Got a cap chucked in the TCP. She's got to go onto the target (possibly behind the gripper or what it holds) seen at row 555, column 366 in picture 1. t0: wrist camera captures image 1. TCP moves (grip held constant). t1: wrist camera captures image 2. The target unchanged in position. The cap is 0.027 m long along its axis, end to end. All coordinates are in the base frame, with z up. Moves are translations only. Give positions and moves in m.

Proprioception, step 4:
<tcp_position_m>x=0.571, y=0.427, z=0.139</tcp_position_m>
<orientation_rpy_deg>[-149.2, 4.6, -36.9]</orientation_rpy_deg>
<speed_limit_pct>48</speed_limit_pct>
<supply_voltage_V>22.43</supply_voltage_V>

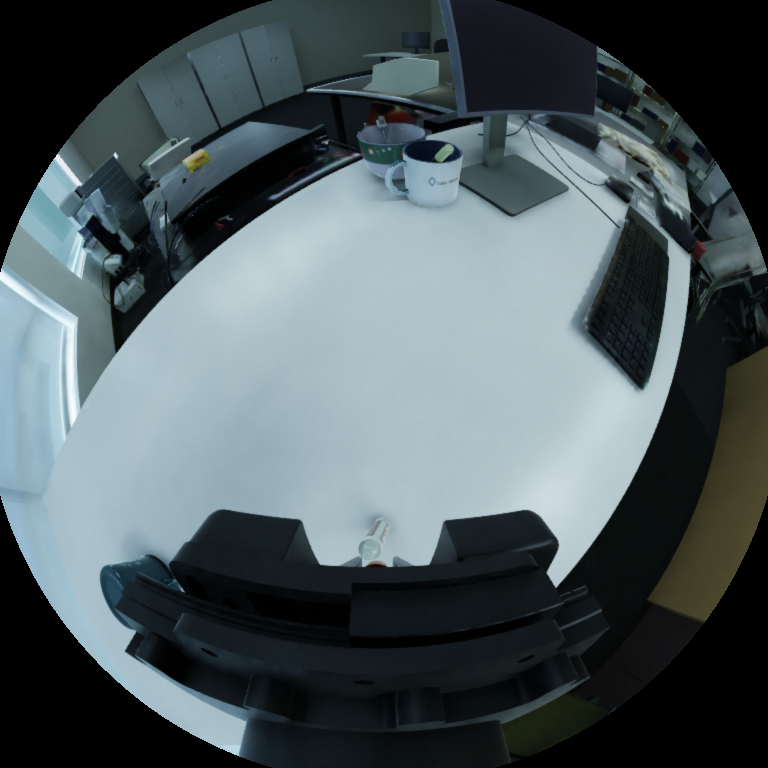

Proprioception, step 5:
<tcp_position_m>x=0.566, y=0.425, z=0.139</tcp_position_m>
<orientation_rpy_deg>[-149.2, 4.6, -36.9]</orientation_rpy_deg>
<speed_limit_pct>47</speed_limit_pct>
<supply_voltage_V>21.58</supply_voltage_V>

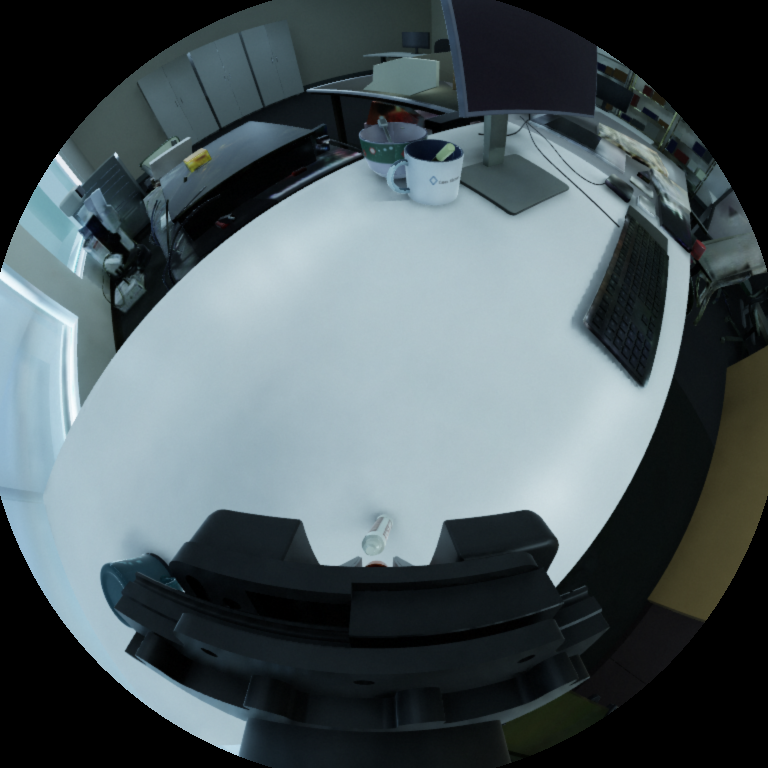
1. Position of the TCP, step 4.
x=0.571, y=0.427, z=0.139
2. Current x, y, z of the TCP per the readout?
x=0.566, y=0.425, z=0.139
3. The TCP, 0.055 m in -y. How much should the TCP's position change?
x=0.000, y=-0.055, z=0.000
